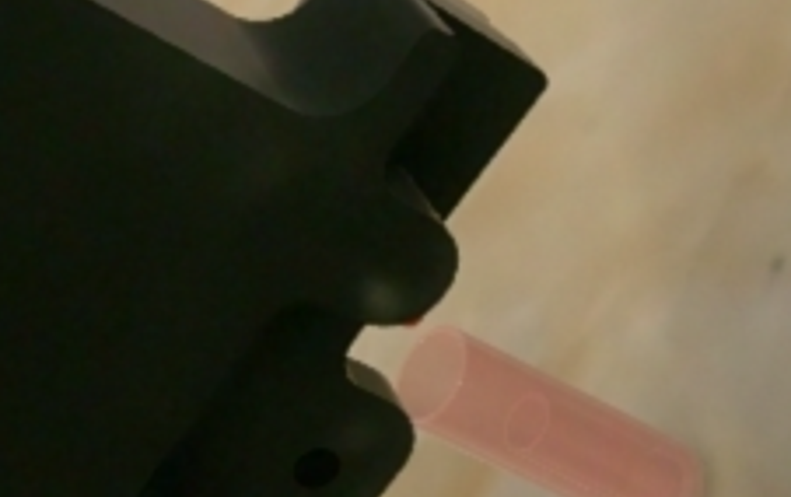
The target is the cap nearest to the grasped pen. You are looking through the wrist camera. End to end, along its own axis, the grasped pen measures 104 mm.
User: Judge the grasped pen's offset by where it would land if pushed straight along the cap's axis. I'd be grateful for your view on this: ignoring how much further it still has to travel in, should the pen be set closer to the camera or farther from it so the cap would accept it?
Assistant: closer
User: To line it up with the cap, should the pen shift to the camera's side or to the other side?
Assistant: the camera's side
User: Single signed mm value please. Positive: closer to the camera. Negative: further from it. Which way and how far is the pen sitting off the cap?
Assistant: -1.4
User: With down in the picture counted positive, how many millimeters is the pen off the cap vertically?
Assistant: -5.1 mm
